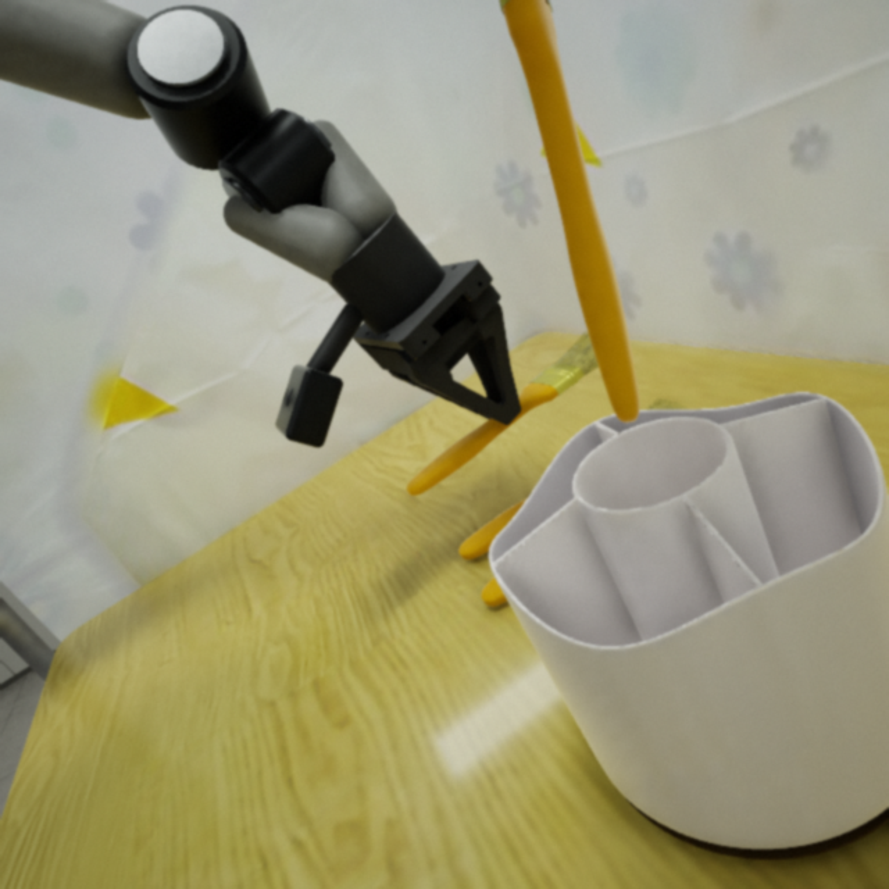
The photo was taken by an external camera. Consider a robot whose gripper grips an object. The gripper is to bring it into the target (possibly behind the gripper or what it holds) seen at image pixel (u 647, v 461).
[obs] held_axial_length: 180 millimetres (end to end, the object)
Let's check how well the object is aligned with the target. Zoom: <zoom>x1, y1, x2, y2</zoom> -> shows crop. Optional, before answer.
<zoom>470, 160, 820, 510</zoom>
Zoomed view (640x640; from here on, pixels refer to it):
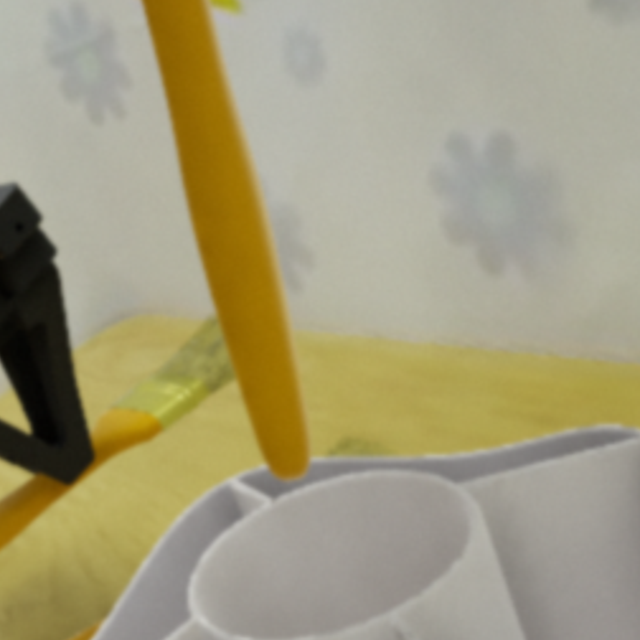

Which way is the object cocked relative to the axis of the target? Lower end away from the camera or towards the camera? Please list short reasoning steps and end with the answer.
If it were straight, the object would be seen about 63° from end-on
It's seen about 69° from end-on
Its upper end leans 69 - 63 = 6° away from the camera, so its lower end points towards the camera
Final answer: Towards

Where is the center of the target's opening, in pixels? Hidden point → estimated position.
(325, 550)

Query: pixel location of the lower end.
(294, 473)

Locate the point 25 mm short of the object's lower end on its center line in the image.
(260, 336)

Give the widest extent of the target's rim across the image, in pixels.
288

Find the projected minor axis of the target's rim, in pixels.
143

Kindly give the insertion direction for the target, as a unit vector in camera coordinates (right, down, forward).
[0.44, 0.81, 0.38]

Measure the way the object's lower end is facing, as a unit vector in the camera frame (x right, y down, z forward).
[0.32, 0.89, 0.32]

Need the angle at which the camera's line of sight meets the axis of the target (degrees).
59

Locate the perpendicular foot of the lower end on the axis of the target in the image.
(294, 474)

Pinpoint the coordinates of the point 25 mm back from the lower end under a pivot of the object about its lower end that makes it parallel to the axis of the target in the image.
(242, 347)

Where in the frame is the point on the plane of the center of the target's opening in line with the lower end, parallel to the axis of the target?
(325, 550)
